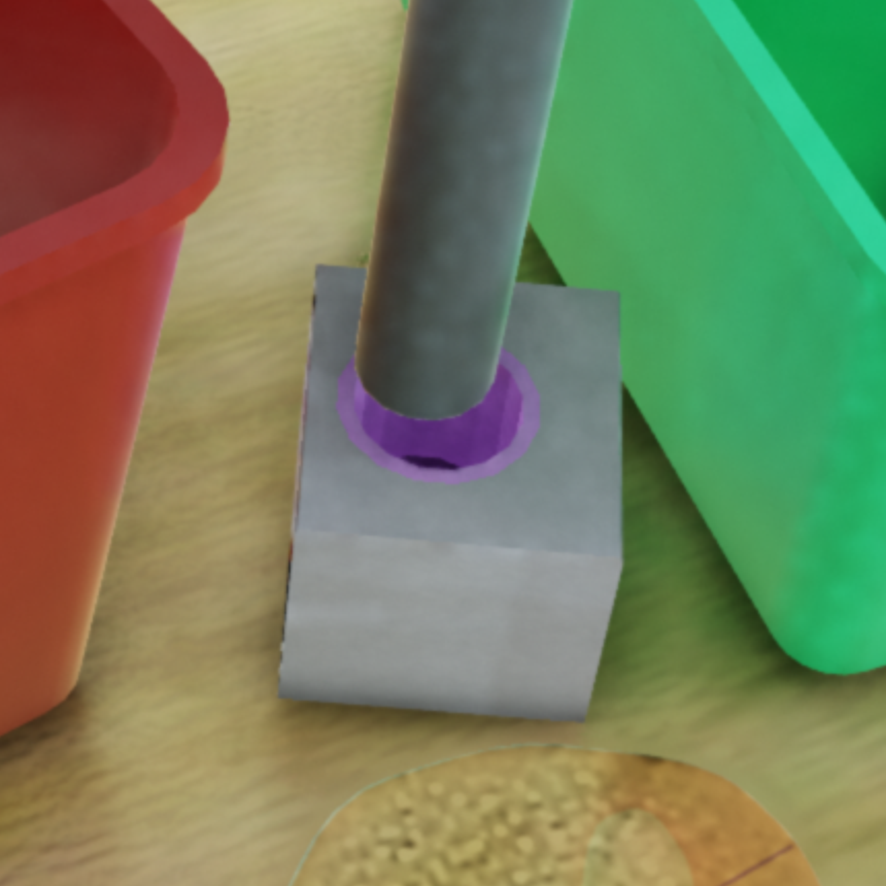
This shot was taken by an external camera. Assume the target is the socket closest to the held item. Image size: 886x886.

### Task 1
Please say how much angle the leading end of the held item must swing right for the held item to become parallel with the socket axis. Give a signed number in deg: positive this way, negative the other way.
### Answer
1

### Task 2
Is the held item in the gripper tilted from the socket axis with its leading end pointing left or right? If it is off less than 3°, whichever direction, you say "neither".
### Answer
neither

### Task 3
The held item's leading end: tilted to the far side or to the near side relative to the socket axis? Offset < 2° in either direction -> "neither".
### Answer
neither

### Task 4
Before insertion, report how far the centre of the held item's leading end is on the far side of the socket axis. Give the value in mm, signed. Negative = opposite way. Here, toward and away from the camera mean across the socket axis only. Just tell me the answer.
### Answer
-3

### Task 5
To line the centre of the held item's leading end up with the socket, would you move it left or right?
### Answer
right

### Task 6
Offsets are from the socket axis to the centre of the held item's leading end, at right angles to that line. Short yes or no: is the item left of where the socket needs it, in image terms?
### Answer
Yes

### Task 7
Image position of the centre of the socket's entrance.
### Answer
(438, 402)

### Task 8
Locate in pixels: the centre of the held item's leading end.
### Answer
(422, 373)

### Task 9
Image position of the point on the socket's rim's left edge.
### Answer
(353, 389)

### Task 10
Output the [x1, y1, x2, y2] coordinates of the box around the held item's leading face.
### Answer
[353, 321, 491, 428]

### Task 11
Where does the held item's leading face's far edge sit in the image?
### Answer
(430, 322)

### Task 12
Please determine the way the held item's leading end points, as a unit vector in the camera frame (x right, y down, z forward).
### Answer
[-0.10, 0.65, 0.75]

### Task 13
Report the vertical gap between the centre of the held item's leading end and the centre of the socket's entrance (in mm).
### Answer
8 mm

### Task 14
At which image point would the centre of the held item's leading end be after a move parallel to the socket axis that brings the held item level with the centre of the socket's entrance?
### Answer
(416, 420)
